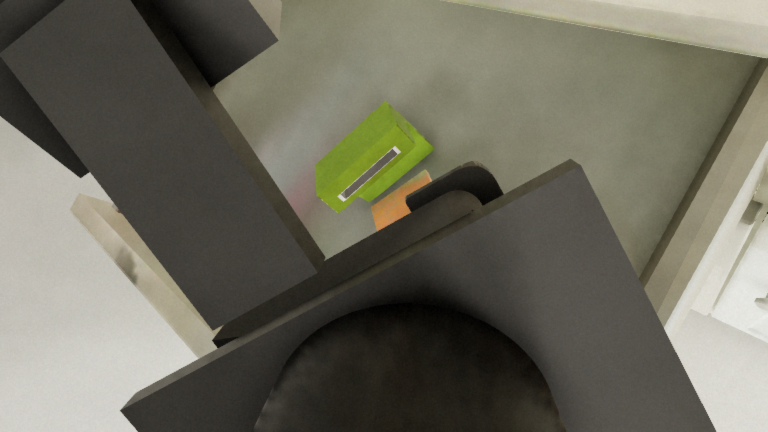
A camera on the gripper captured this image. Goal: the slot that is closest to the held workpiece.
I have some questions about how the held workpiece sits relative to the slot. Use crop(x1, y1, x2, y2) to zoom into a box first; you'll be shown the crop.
crop(300, 60, 500, 260)
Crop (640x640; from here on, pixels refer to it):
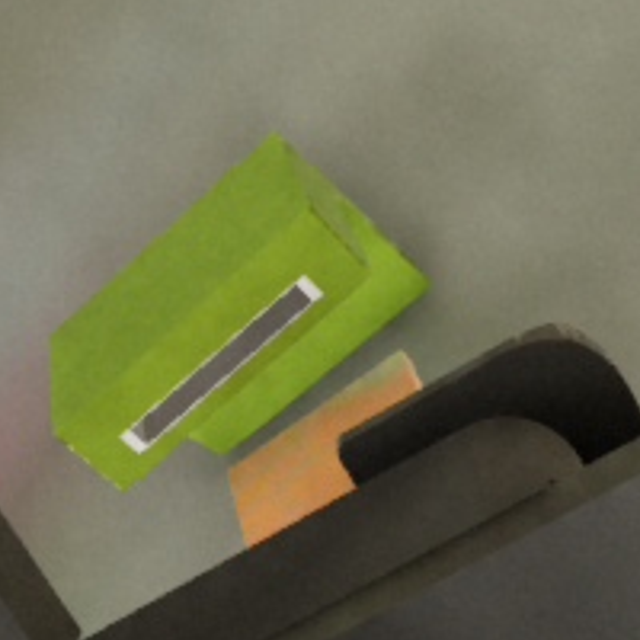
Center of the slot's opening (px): (219, 366)
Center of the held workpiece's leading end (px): (316, 416)
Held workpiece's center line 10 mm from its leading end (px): (331, 460)
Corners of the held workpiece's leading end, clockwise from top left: (226, 471), (399, 347), (410, 359), (238, 481)
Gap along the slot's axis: 3.3 mm
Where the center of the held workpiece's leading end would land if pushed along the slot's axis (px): (312, 405)

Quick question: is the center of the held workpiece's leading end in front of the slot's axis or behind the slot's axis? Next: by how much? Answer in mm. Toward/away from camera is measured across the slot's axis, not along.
11.0 mm behind

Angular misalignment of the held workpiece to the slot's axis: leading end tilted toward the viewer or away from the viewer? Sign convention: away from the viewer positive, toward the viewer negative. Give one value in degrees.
-10

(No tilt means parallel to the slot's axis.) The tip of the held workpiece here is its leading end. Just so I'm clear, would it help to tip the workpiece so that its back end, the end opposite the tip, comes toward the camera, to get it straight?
Yes

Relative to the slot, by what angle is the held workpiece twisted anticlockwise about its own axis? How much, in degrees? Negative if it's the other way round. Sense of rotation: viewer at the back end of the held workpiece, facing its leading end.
-3

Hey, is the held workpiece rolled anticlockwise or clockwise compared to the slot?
Clockwise
